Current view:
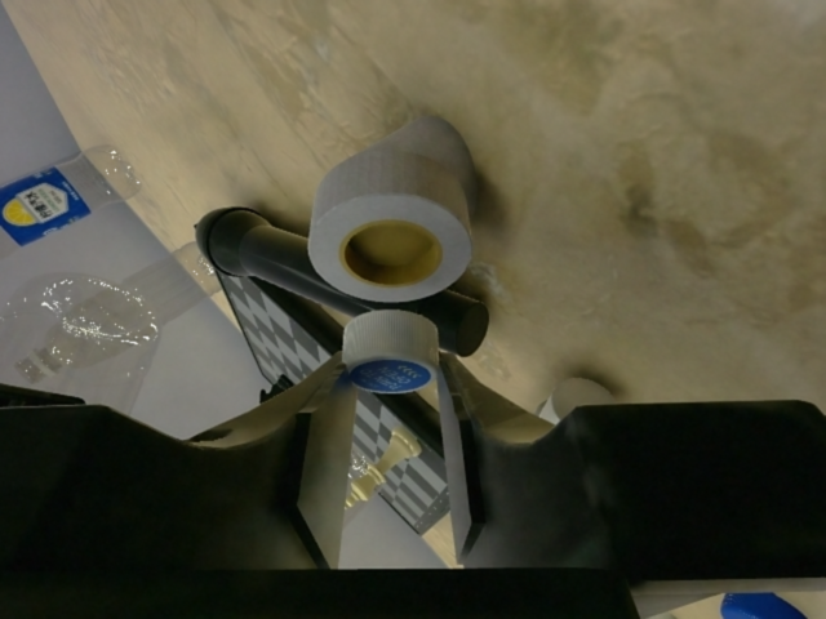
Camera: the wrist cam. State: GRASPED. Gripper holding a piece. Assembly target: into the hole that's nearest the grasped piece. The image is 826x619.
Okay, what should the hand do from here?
Move the piece 0.009 m to the near side. Then guide it straight in.

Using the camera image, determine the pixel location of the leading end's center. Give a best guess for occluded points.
(391, 333)

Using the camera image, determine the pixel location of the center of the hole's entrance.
(391, 257)

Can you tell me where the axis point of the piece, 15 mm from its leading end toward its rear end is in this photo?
(390, 376)

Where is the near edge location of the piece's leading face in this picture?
(391, 308)

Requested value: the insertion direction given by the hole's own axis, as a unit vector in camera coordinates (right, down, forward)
[-0.03, -0.83, 0.55]

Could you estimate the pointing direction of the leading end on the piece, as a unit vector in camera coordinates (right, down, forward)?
[-0.01, -0.85, 0.53]

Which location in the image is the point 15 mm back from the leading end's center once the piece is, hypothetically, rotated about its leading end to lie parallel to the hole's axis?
(391, 375)

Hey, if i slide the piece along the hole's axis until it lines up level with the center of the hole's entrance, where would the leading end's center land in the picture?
(391, 273)

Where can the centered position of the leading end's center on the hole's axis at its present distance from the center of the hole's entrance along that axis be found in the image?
(391, 318)

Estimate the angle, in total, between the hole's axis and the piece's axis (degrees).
2 deg
